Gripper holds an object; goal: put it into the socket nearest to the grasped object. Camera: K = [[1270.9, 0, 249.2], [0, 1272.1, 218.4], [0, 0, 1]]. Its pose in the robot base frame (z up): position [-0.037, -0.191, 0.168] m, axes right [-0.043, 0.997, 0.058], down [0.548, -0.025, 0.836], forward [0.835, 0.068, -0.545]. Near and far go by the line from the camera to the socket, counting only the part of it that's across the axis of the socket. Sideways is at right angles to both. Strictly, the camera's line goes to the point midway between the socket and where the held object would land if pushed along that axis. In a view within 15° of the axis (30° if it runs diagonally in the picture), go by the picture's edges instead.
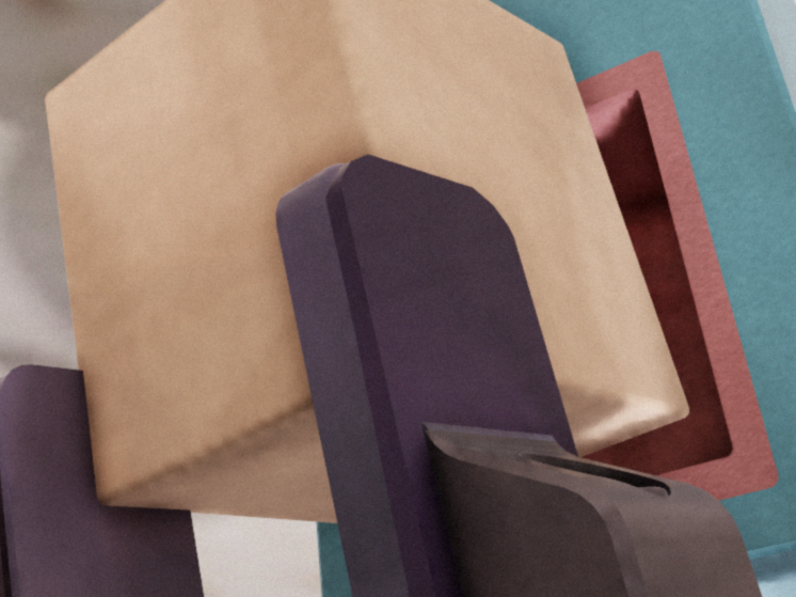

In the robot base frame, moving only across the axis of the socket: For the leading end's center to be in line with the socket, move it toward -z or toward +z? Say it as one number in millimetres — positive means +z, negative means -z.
+1.3
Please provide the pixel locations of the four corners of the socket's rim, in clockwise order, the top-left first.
[354, 205], [637, 86], [734, 454], [389, 545]
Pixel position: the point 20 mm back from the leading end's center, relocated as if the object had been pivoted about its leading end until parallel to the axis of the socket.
[395, 220]
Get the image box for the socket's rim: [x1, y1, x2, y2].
[354, 86, 734, 545]
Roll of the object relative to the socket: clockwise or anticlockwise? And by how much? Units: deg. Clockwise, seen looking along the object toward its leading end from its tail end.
Anticlockwise, 2°
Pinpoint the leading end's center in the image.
[478, 287]
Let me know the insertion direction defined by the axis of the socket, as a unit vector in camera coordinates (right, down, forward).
[0.59, 0.41, 0.69]
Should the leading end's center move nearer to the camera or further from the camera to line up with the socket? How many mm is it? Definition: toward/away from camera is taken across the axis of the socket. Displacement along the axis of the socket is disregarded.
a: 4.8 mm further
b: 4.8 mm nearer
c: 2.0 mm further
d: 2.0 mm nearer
d
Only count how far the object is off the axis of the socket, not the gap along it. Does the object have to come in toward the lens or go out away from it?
in
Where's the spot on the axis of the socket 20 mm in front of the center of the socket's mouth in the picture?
[438, 248]
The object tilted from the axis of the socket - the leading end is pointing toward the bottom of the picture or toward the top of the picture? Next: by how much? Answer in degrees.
Up, 12°
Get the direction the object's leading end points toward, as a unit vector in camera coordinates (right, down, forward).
[0.69, 0.21, 0.69]
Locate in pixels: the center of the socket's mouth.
[516, 311]
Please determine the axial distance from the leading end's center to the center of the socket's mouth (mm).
6.7 mm
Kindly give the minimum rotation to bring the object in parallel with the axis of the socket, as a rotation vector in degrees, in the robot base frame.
[6, -7, -9]
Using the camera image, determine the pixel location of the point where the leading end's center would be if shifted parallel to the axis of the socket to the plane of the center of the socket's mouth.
[503, 306]
